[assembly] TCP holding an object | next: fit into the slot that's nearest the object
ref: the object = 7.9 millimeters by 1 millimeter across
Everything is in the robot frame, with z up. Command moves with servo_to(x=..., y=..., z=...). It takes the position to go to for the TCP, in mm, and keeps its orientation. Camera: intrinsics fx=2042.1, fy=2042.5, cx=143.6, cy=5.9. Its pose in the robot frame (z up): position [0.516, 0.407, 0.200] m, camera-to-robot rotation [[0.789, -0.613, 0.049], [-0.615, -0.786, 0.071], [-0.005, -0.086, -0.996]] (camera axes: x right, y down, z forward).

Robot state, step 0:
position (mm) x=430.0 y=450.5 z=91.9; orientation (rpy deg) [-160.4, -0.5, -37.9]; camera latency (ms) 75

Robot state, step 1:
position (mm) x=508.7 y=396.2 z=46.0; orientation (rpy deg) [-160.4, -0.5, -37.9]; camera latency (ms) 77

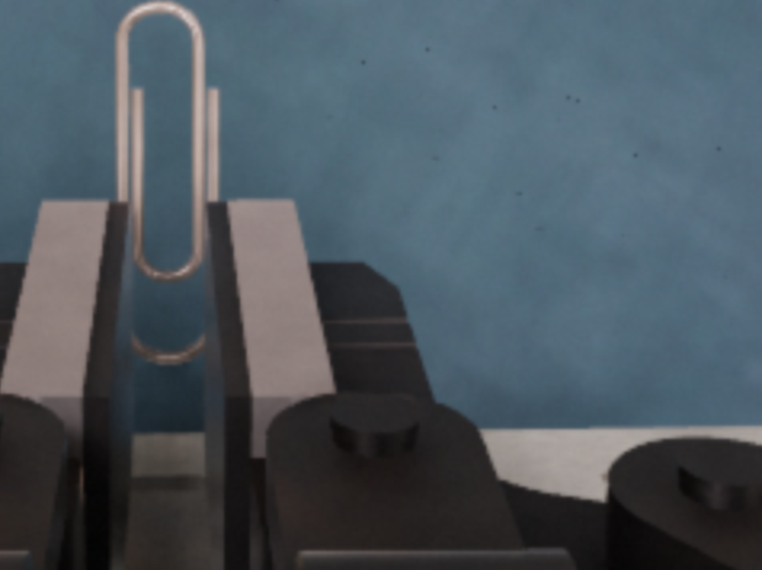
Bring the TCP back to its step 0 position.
servo_to(x=430.0, y=450.5, z=91.9)
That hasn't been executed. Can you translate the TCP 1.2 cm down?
servo_to(x=508.7, y=396.2, z=34.0)
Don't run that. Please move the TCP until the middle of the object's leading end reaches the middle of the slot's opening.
servo_to(x=501.6, y=389.7, z=44.0)
